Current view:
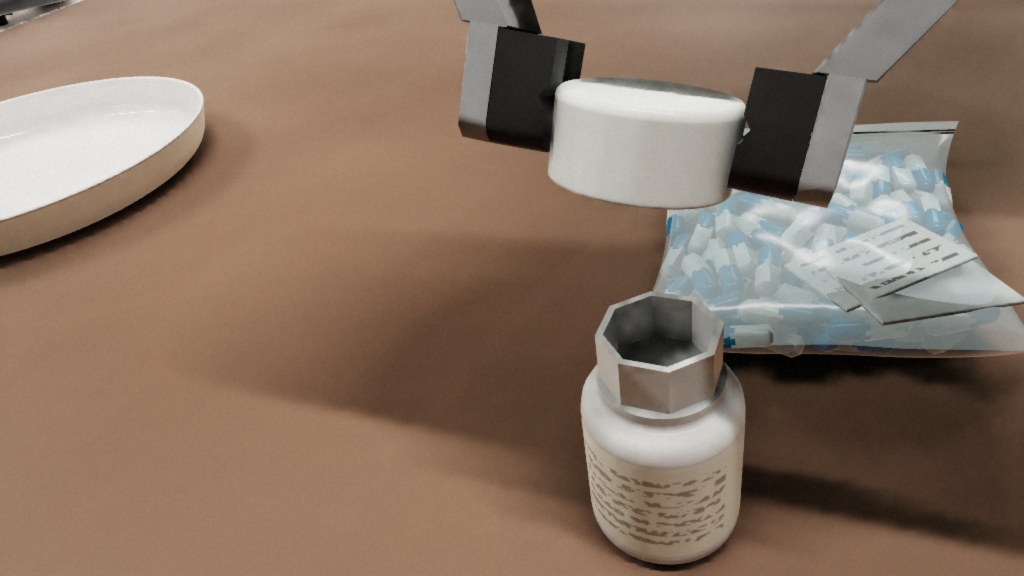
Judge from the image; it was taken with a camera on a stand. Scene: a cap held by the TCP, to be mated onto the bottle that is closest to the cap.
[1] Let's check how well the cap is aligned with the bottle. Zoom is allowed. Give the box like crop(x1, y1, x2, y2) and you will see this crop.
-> crop(450, 0, 880, 430)
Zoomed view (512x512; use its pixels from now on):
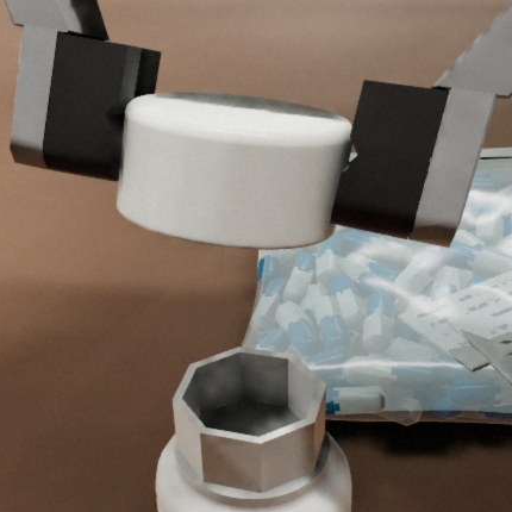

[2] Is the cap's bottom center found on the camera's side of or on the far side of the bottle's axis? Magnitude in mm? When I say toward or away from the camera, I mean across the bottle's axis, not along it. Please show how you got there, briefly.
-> Bottom at (223, 216), bottle at (248, 391)
Gap along the axis ≈ 33.1 mm
Pushed straight on, it lands at (232, 401)
Its miss has a component of 9.0 px towards the camera
Scale that way ≈ 4.03 px/mm
Offset = 9.0 / 4.03 = 2.2 mm
=> 2.2 mm to the camera's side

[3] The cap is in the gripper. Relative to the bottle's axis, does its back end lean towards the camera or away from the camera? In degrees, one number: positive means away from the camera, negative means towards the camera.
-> 13

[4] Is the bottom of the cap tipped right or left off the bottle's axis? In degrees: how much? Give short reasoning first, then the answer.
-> Bottom at (223, 216)
10 mm back along its center line: (234, 142)
If it were straight, that would be at (220, 147)
The difference has a component of 14.0 px right
At about 7.76 px/mm, that's 14.0 / 7.76 = 1.8 mm
Its back end leans asin(1.8 / 10) = 10° that way, so its bottom points left
=> 10° left

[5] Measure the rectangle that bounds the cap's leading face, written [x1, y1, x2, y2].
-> [116, 188, 333, 250]

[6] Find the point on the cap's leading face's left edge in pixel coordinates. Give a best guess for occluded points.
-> (116, 204)

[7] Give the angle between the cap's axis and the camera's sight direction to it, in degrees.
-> 75

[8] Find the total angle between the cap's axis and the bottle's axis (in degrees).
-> 17

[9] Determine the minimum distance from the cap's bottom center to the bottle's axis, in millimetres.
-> 3.5
